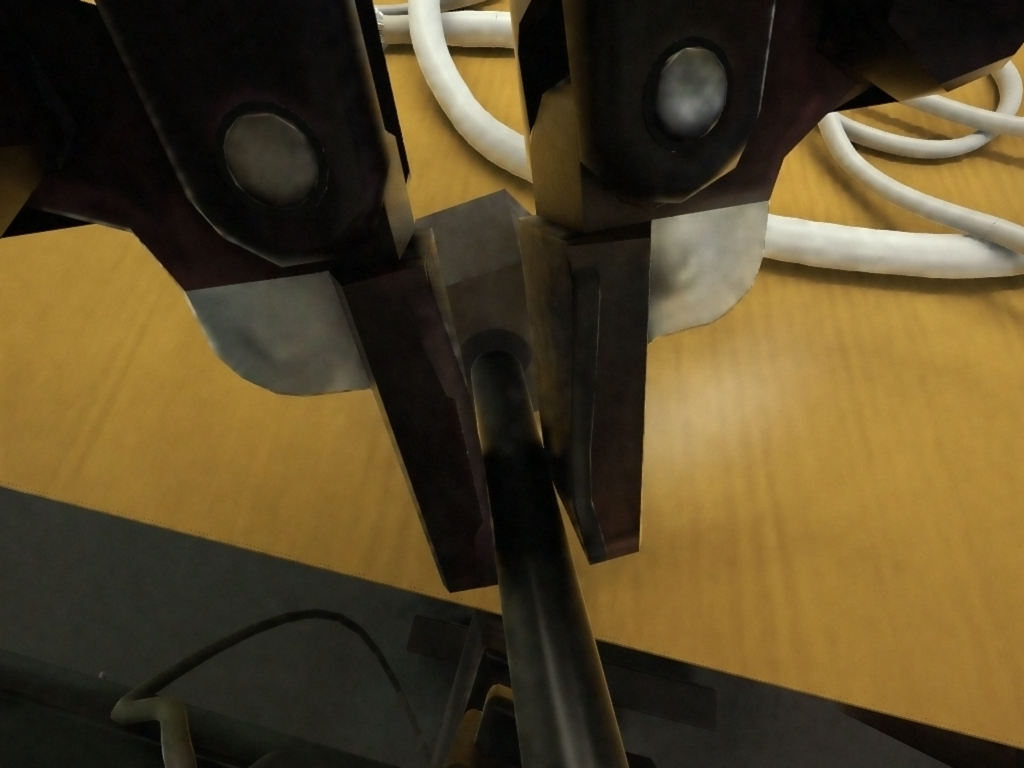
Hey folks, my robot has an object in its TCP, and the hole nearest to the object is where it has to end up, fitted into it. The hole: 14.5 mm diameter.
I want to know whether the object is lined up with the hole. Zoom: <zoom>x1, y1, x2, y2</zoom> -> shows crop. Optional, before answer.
<zoom>370, 300, 580, 510</zoom>
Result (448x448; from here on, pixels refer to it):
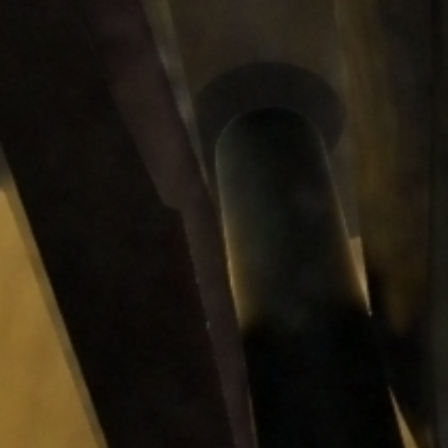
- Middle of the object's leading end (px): (265, 133)
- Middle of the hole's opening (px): (266, 125)
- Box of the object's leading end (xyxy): [217, 95, 314, 169]
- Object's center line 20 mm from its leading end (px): (298, 301)
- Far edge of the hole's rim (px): (272, 181)
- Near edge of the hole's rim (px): (259, 62)
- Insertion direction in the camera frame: [-0.10, -0.69, 0.72]
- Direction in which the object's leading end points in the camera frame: [-0.16, -0.68, 0.71]
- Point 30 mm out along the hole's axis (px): (296, 406)

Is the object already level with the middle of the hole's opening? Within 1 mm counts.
Yes
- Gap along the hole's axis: 0 mm
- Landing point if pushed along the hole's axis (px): (265, 130)

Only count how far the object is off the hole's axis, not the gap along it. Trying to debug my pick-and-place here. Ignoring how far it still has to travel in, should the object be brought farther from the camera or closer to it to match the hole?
Closer

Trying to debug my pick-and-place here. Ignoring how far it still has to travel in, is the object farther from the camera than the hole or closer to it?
Farther

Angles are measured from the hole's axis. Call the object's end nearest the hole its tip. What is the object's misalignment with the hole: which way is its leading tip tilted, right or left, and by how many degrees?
Left, 3 degrees

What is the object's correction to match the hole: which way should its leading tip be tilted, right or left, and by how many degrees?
Right, 3 degrees
